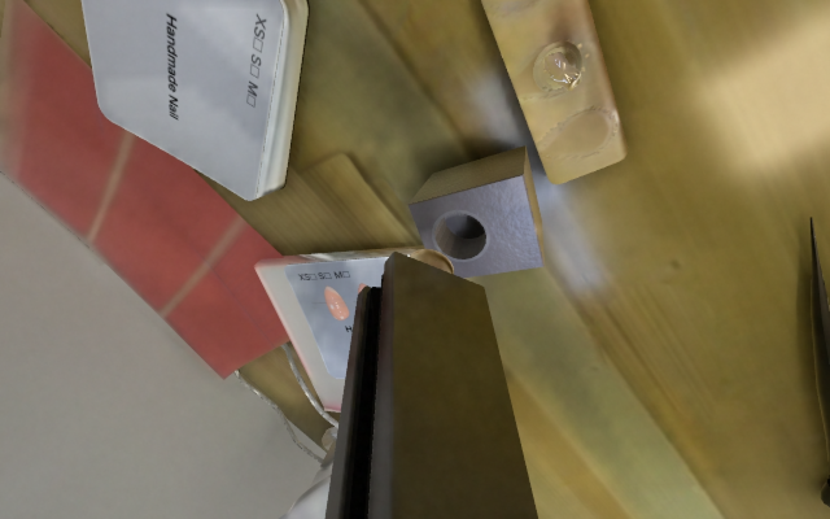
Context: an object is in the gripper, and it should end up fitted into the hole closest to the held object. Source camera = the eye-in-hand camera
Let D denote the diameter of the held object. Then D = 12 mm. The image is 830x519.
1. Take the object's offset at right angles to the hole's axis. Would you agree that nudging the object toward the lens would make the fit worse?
Yes
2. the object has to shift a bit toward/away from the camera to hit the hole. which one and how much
away, 0.9 mm
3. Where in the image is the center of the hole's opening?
(460, 237)
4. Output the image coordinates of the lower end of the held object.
(429, 268)
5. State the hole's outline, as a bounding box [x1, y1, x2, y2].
[435, 213, 486, 259]
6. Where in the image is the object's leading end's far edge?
(423, 285)
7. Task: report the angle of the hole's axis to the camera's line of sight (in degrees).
29
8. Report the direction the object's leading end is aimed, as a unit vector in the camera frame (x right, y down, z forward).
[0.28, -0.59, 0.76]
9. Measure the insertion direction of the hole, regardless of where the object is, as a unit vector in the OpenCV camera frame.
[0.29, -0.51, 0.81]
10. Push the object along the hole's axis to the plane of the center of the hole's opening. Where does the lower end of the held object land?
(448, 229)
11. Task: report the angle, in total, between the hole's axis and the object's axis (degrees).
5
